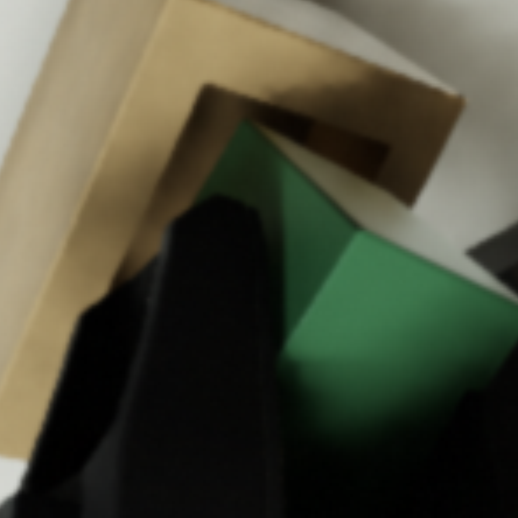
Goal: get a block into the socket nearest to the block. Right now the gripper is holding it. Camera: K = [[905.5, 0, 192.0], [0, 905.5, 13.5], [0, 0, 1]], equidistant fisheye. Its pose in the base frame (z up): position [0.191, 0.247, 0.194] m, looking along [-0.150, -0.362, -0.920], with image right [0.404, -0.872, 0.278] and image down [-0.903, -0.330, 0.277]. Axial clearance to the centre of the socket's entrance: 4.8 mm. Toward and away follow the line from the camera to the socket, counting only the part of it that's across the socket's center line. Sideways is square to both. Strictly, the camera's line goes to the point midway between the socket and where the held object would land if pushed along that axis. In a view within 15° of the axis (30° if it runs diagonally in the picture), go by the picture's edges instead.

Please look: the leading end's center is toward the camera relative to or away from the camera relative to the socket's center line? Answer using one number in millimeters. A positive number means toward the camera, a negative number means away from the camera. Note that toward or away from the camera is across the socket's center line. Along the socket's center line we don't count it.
-0.5

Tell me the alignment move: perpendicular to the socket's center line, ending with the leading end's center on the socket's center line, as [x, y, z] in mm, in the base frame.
[0.6, 0.1, 0.0]

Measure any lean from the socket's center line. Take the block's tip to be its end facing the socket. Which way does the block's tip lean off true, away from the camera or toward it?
Away

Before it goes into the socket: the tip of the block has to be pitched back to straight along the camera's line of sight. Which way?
Toward the lens

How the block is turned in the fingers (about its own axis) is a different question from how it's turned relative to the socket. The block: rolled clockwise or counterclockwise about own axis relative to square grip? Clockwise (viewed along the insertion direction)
Clockwise

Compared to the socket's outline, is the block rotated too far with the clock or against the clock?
with

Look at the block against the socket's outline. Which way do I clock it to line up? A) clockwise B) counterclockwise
B

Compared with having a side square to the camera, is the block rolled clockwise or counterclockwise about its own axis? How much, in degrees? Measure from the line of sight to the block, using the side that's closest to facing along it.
28° counterclockwise

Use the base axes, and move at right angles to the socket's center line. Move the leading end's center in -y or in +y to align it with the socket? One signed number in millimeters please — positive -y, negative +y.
-0.1

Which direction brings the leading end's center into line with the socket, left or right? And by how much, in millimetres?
0.4 mm right

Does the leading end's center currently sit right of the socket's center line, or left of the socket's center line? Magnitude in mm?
0.4 mm left

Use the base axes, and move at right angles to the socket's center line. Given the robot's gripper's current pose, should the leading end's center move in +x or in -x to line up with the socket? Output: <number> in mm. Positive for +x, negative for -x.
0.6

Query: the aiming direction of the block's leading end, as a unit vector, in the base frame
[-0.08, -0.08, -0.99]
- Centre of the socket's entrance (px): [237, 252]
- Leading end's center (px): [247, 273]
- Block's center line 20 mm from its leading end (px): [296, 345]
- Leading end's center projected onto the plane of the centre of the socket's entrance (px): [236, 256]
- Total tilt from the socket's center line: 7°
